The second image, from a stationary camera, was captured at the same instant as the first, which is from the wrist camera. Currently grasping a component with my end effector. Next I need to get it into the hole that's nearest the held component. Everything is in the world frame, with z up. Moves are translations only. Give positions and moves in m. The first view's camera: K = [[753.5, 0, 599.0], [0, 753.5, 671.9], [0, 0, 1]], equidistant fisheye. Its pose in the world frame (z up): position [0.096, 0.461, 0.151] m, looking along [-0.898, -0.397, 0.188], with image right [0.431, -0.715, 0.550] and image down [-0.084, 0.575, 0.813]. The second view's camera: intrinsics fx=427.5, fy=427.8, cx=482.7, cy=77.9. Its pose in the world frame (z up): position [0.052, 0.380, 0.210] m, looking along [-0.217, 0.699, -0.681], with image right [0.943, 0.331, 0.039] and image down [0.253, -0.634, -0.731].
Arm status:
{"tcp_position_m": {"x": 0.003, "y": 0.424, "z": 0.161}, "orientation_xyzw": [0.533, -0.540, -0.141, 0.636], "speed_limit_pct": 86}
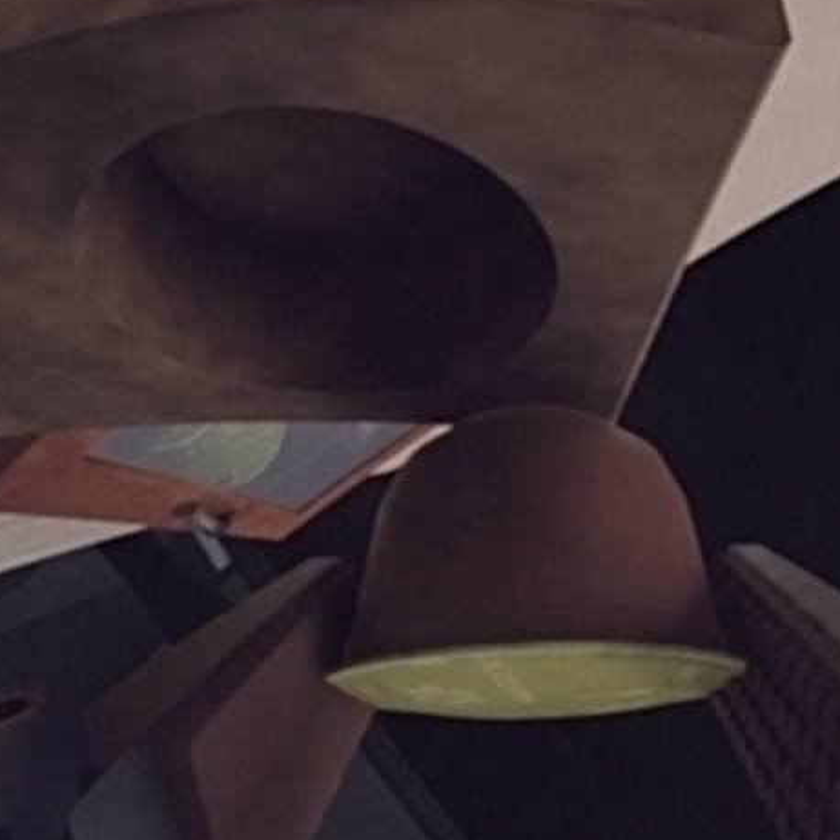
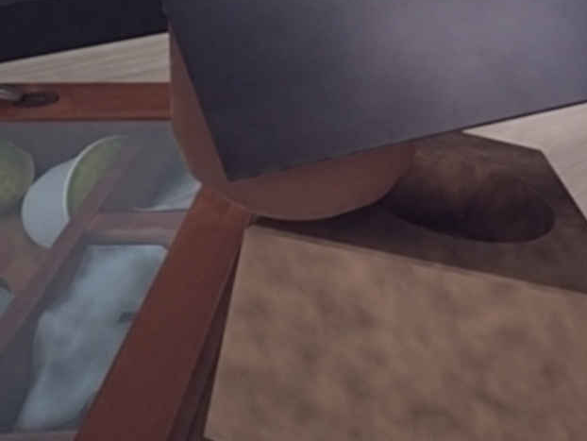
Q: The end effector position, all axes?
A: {"x": 0.003, "y": 0.424, "z": 0.161}
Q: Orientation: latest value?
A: [0.533, -0.540, -0.141, 0.636]
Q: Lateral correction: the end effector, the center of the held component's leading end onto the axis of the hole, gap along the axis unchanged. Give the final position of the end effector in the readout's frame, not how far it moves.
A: {"x": 0.027, "y": 0.449, "z": 0.141}
